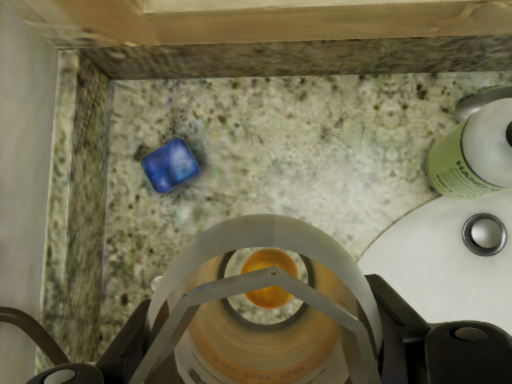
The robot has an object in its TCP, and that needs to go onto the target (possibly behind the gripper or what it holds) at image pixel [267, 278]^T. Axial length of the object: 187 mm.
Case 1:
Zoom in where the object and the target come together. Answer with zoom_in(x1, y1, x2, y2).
zoom_in(210, 210, 340, 340)
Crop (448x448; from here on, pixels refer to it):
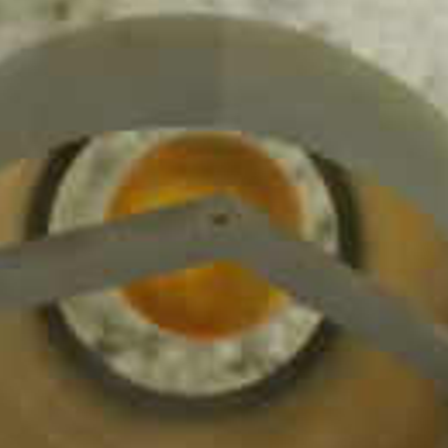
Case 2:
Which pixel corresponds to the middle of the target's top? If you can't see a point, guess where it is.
(199, 234)
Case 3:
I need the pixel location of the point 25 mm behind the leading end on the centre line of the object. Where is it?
(192, 259)
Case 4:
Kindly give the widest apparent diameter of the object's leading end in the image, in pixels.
338
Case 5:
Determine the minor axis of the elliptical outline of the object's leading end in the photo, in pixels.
330
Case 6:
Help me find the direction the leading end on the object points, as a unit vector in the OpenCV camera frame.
[0.03, 0.12, 0.99]
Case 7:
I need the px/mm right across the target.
6.1
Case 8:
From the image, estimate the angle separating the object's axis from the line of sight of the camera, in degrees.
4
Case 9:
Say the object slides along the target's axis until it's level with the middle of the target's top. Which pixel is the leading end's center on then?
(199, 238)
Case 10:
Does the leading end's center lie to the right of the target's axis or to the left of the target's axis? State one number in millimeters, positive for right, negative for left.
0.1
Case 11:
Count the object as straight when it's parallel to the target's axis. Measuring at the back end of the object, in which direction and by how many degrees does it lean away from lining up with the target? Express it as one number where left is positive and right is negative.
-3°
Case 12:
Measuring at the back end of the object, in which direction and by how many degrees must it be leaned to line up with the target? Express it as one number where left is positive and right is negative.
+3°
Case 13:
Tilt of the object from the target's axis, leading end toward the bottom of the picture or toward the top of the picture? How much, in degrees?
1° up
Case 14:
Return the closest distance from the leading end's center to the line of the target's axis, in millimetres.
0.6
